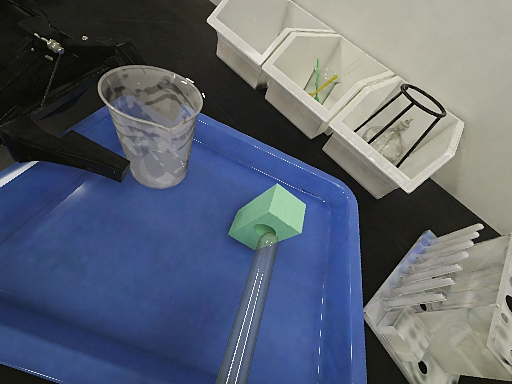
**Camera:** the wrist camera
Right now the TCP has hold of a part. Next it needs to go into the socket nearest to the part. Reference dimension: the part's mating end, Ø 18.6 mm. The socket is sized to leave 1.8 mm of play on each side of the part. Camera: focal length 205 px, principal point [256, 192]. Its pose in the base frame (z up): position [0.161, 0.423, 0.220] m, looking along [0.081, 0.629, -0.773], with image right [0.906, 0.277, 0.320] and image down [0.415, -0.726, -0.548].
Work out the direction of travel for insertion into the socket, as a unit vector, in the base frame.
[0.00, 1.00, 0.00]

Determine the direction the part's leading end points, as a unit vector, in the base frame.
[0.00, 1.00, 0.00]

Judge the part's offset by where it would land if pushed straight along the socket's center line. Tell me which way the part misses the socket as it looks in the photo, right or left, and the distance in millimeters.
Right, 7 millimeters

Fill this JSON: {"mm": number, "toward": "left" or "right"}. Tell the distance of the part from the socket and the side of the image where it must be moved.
{"mm": 7, "toward": "left"}

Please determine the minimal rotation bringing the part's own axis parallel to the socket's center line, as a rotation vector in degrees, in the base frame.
[0, 0, 0]

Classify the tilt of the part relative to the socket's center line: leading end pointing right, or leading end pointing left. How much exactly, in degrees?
0°

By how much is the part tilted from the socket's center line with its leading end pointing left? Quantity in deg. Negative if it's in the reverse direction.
0

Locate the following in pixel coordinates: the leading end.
[270, 233]

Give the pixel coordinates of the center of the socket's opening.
[264, 230]

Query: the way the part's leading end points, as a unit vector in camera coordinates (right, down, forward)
[0.27, -0.73, 0.63]

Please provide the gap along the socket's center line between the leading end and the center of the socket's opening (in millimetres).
1 mm

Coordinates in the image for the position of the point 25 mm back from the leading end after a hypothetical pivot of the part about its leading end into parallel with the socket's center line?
[264, 258]

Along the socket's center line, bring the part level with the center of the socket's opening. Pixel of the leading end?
[271, 232]

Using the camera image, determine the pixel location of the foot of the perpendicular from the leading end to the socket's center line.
[264, 231]
